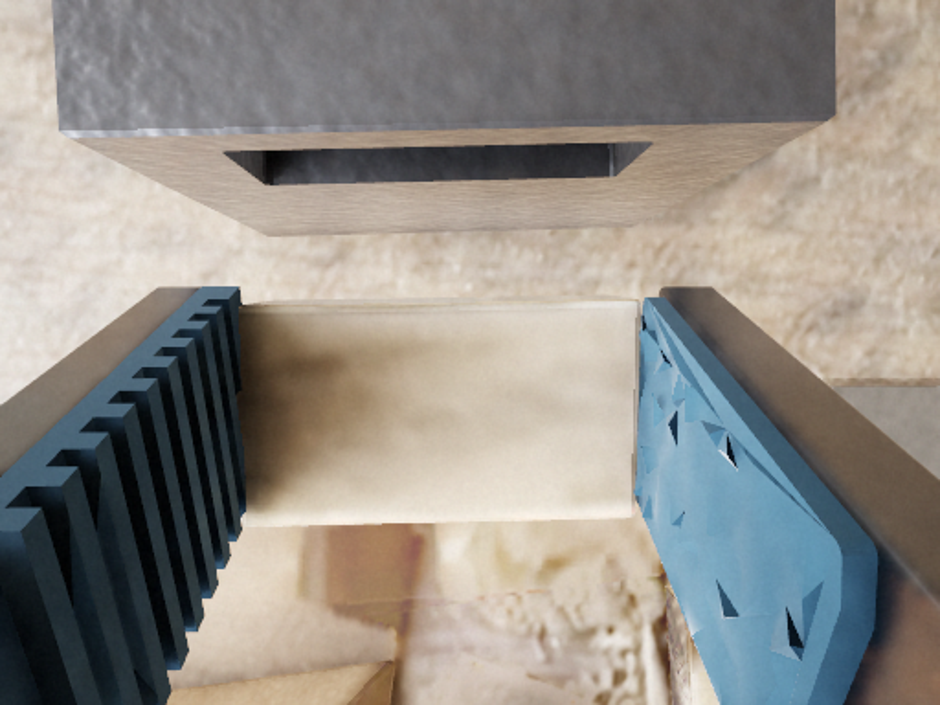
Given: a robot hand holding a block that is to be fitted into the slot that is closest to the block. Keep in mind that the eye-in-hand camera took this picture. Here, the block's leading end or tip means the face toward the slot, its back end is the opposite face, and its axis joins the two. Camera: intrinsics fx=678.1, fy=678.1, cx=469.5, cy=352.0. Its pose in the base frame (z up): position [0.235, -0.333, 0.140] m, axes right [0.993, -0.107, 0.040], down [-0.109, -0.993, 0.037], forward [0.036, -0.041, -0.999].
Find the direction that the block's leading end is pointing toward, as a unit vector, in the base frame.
[0.08, 0.99, 0.08]
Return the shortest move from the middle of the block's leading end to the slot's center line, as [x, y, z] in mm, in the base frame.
[0.7, -0.1, -3.0]
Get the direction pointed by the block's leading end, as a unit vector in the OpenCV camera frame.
[-0.02, -0.99, -0.12]
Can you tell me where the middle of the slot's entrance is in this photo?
x=440, y=165
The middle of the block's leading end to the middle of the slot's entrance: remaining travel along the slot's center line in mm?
16.0 mm
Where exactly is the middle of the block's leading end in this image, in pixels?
x=438, y=298
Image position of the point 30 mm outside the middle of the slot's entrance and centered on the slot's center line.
x=448, y=415
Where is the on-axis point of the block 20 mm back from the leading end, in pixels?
x=443, y=465
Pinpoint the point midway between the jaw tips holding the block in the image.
x=438, y=386
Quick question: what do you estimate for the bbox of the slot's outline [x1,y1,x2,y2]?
[220, 141, 655, 185]
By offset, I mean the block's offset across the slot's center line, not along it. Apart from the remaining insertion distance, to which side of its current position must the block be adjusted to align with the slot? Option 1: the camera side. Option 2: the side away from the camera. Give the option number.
2
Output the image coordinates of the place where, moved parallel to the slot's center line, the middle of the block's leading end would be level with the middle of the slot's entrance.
x=434, y=159
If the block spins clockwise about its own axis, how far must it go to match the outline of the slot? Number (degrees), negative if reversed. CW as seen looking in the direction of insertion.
2
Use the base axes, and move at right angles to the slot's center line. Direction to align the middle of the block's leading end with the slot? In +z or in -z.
-z
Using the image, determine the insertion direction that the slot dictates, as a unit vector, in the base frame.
[0.08, 1.00, 0.00]
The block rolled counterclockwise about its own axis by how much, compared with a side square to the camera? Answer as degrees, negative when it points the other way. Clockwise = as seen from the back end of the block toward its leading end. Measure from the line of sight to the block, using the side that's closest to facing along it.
3
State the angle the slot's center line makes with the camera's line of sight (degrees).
77°
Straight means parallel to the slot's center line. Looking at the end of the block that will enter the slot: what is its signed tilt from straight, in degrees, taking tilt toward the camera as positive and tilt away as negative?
5°
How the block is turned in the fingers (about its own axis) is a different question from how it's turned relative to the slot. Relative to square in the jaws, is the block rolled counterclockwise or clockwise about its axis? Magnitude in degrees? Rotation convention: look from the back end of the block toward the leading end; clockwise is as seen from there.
counterclockwise, 1°
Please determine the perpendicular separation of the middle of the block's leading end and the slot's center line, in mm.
3.0 mm
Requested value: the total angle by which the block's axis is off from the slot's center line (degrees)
5°
